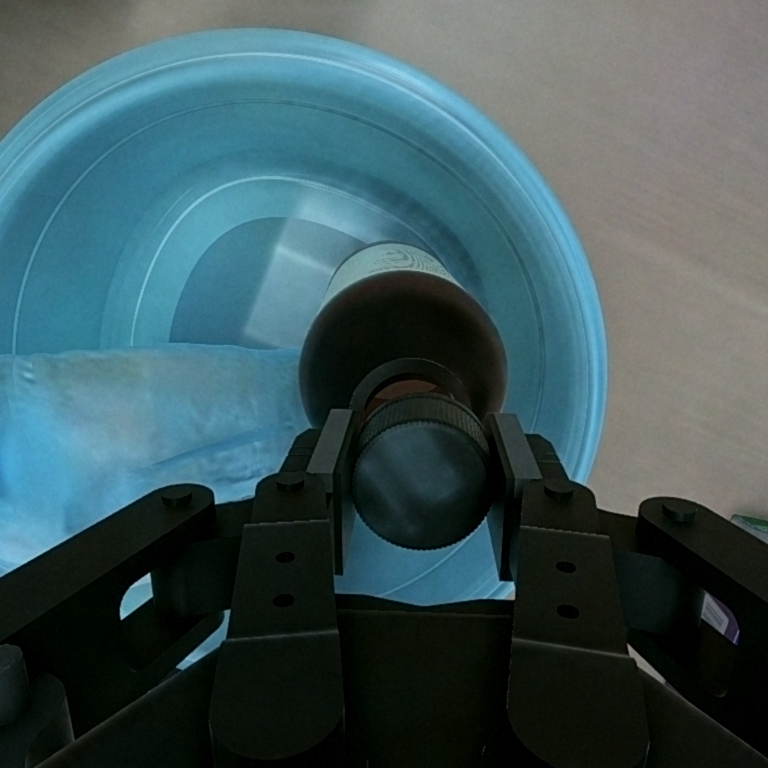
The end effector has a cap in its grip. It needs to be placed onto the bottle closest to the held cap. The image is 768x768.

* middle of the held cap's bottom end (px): [422, 455]
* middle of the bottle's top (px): [410, 418]
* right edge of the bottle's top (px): [472, 408]
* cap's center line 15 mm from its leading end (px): [422, 483]
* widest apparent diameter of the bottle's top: 124 px
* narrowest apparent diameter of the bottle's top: 116 px
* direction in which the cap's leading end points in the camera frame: [0.06, -0.29, 0.96]
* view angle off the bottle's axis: 20°
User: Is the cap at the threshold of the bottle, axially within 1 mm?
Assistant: no
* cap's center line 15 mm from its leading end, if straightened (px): [427, 483]
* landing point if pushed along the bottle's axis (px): [416, 424]
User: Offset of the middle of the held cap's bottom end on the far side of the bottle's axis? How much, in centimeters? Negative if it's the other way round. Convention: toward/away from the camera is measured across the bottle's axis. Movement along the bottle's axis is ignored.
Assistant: +0.18
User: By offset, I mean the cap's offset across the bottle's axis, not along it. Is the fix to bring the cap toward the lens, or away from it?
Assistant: Toward the lens, 1.8 mm.
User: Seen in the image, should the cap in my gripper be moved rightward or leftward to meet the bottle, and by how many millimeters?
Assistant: Leftward, 1.4 mm
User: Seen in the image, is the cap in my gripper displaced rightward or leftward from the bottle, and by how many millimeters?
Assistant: Rightward, 1.4 mm
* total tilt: 4°
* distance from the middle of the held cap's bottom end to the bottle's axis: 0.22 cm
